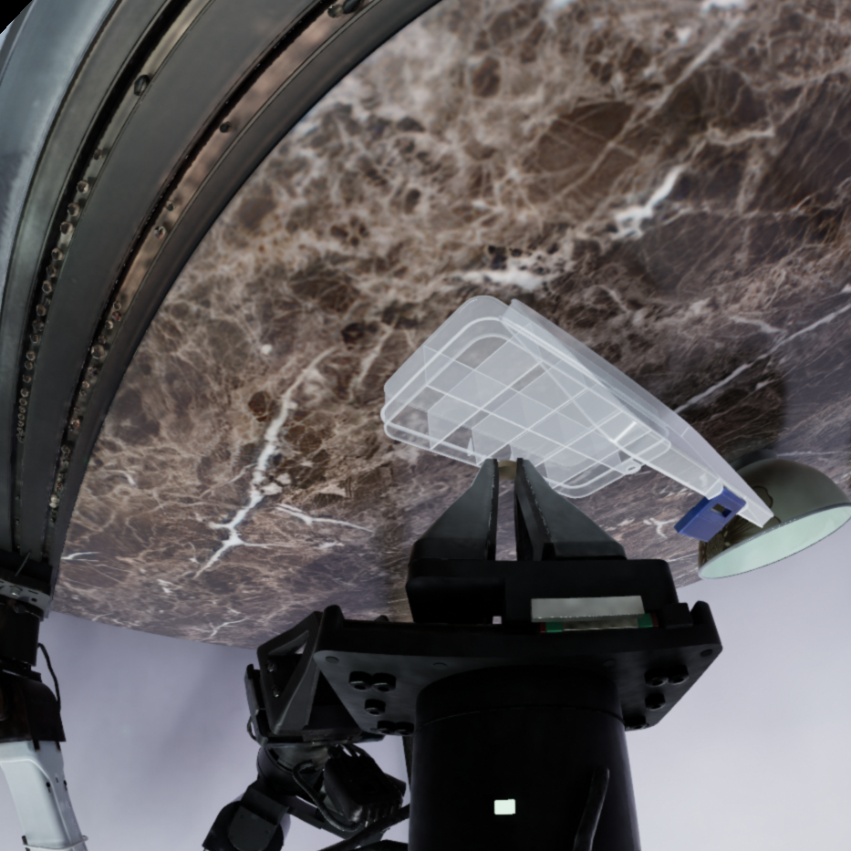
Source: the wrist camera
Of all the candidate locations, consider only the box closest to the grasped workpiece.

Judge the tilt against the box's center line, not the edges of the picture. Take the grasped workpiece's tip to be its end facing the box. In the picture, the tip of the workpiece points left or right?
right

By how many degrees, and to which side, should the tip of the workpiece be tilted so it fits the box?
8.6° to the left

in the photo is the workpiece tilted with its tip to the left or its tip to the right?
right

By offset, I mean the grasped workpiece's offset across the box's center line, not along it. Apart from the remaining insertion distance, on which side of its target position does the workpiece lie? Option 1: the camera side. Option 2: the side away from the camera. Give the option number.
1

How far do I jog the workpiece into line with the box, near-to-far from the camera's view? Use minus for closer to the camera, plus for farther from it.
+4 mm

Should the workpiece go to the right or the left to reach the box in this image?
The right

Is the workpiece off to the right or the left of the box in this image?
The left
